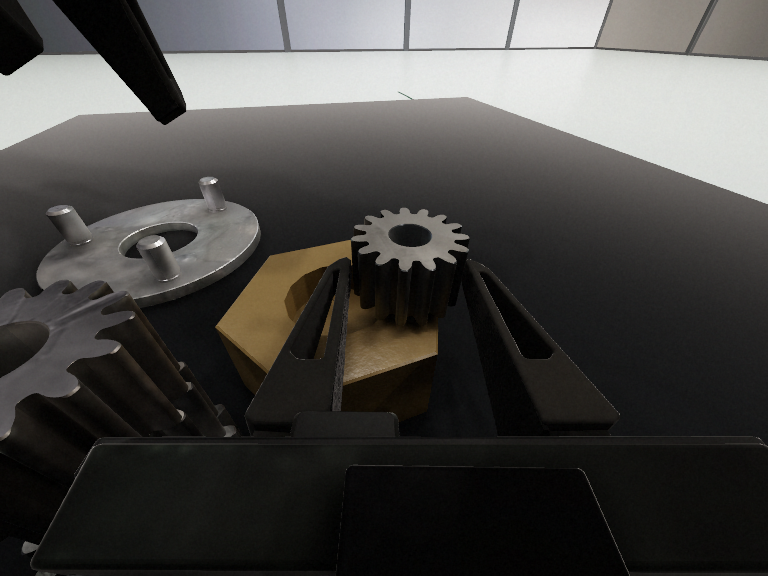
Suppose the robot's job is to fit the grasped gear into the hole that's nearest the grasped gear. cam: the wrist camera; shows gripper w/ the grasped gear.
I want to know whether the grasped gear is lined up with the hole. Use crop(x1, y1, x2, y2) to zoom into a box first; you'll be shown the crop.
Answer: crop(200, 70, 580, 450)
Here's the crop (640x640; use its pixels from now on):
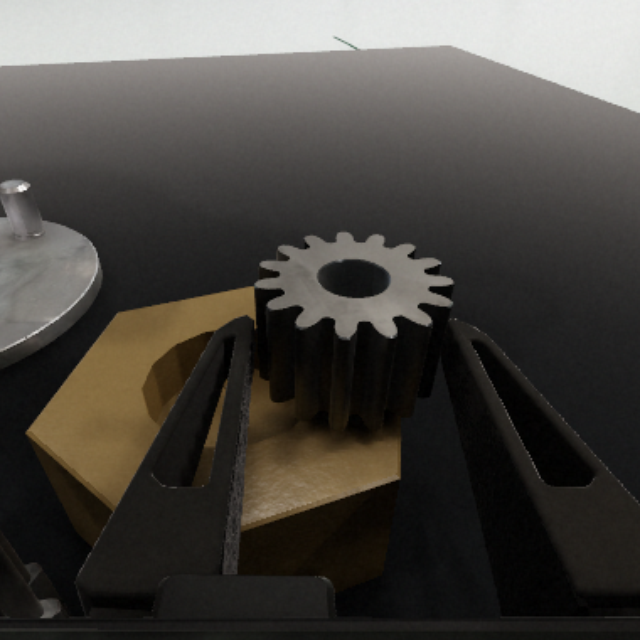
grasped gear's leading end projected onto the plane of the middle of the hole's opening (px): (345, 382)
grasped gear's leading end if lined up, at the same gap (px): (232, 365)
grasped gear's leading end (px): (346, 368)
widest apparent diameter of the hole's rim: 180 px
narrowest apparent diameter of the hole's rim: 118 px
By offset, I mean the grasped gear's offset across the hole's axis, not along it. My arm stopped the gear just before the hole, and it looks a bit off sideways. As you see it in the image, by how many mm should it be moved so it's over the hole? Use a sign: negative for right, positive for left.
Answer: +28 mm
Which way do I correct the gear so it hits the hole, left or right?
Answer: left
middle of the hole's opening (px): (233, 379)
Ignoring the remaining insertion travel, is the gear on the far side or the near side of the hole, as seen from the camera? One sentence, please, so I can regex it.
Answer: It is on the near side.
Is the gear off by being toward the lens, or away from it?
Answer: Toward the lens, 2 mm.
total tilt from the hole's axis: 1°
